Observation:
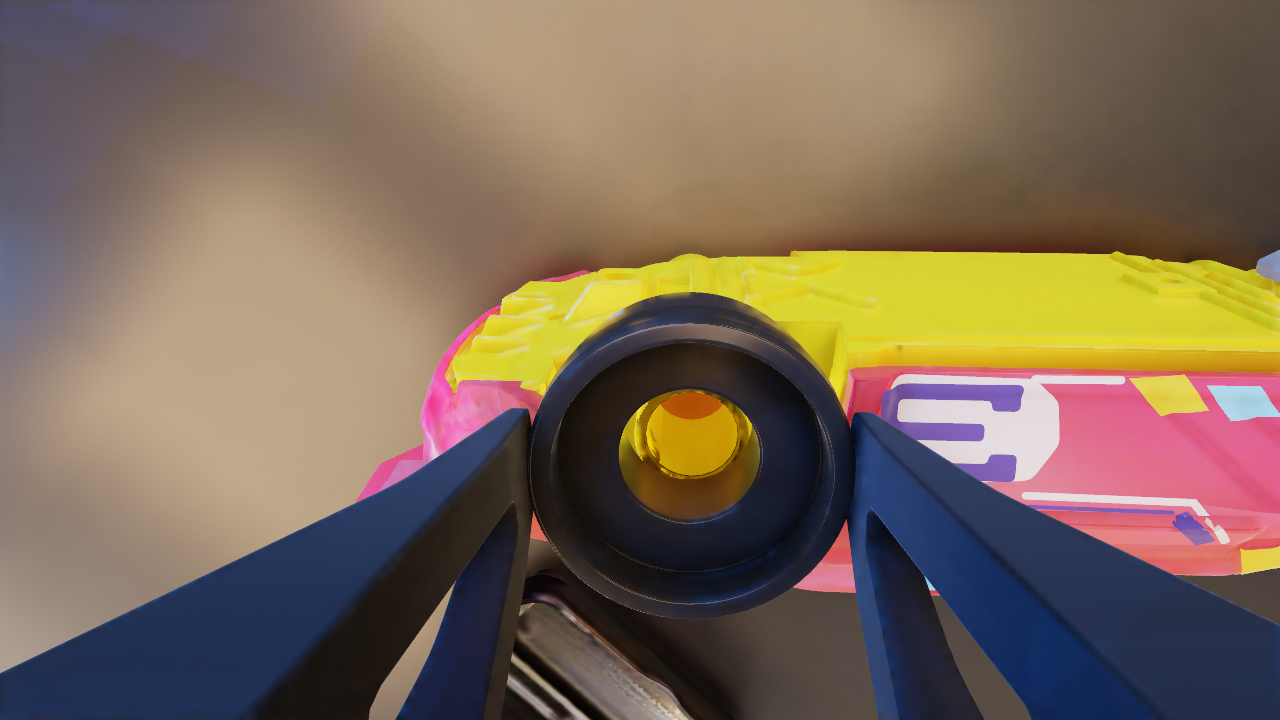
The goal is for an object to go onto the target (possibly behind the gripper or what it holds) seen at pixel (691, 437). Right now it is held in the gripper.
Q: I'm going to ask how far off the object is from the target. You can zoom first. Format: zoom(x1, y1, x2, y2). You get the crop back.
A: zoom(470, 260, 890, 680)
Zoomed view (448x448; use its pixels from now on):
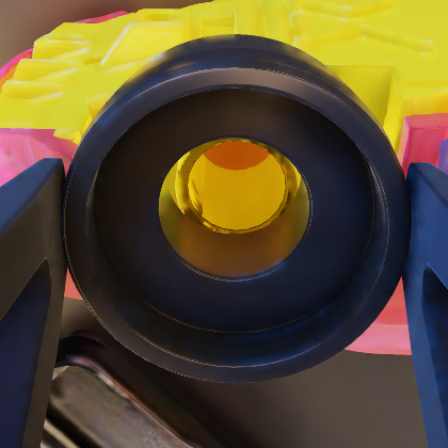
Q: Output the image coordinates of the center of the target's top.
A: (236, 188)
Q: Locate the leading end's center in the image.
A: (233, 170)
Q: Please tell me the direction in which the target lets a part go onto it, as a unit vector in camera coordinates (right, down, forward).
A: [0.06, -0.33, 0.94]
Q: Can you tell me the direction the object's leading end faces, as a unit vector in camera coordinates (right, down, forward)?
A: [0.05, -0.29, 0.95]
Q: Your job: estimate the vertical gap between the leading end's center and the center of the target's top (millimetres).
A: 3.5
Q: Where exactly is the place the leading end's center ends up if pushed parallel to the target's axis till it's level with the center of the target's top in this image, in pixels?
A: (233, 162)
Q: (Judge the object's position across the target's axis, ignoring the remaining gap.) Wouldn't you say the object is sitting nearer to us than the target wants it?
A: Yes
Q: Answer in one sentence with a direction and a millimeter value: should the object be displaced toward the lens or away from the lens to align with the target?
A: It should be displaced 4.7 mm away from the lens.
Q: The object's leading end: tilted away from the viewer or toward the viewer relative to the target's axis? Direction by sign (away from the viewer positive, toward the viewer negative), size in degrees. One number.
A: 2
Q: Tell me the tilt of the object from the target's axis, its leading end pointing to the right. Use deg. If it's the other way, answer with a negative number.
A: 0
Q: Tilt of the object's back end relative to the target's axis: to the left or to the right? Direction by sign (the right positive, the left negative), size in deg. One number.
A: 0
